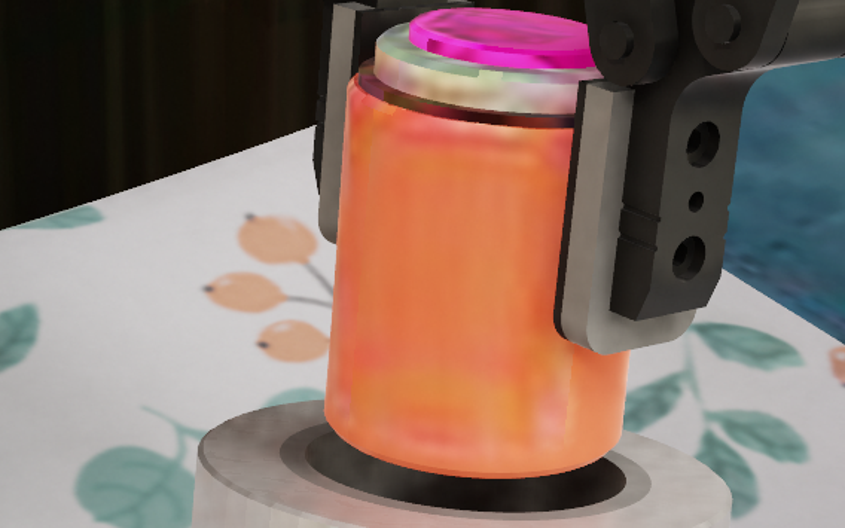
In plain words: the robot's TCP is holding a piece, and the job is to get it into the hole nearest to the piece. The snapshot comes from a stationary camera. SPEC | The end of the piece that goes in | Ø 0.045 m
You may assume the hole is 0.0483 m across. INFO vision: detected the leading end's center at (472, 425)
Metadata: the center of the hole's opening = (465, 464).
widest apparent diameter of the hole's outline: 322 px
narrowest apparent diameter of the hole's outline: 86 px
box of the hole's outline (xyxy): [304, 421, 626, 512]
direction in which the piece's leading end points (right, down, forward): [-0.08, 0.96, 0.28]
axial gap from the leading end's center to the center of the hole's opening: 6.0 mm
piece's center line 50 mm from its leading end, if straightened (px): (504, 91)
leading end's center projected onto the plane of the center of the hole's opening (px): (468, 464)

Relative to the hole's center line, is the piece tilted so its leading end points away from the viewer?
yes
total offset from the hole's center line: 0.6 mm
